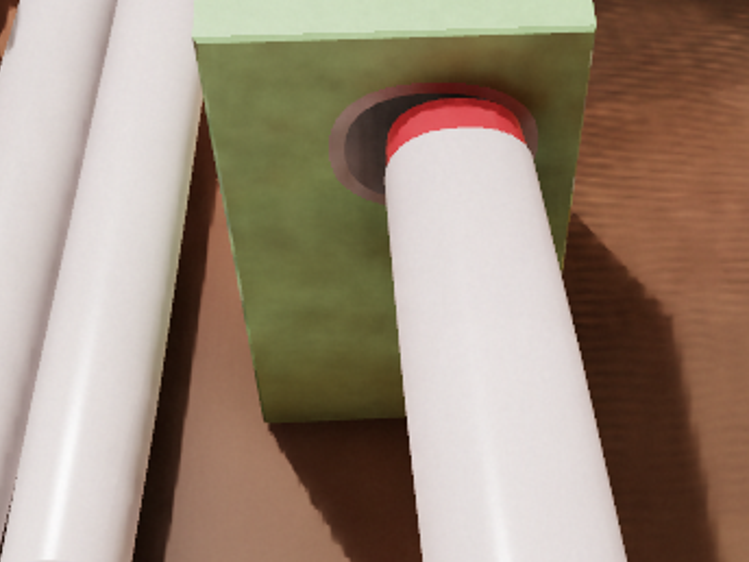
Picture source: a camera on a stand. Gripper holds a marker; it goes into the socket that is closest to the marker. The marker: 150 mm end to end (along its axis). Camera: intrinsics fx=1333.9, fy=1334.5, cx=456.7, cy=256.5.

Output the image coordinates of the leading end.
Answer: (453, 138)
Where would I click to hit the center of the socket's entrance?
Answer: (433, 149)
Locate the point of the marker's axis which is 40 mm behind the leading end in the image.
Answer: (506, 457)
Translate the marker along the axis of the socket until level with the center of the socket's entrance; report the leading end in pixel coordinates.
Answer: (452, 125)
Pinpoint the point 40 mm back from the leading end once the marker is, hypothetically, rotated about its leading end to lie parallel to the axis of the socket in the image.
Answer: (482, 478)
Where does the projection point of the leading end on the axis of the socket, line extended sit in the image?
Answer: (434, 161)
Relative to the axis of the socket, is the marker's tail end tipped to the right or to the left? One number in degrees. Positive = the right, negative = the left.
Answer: +3
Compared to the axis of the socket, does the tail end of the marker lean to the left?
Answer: no
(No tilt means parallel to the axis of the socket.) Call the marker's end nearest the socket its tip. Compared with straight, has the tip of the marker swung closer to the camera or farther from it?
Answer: farther
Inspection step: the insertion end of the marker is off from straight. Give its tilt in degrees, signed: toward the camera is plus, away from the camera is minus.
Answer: -4°
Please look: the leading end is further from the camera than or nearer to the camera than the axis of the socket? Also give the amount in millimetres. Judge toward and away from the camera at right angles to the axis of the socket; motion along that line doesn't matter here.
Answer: nearer, 3 mm
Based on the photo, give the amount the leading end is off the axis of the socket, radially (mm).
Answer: 4 mm
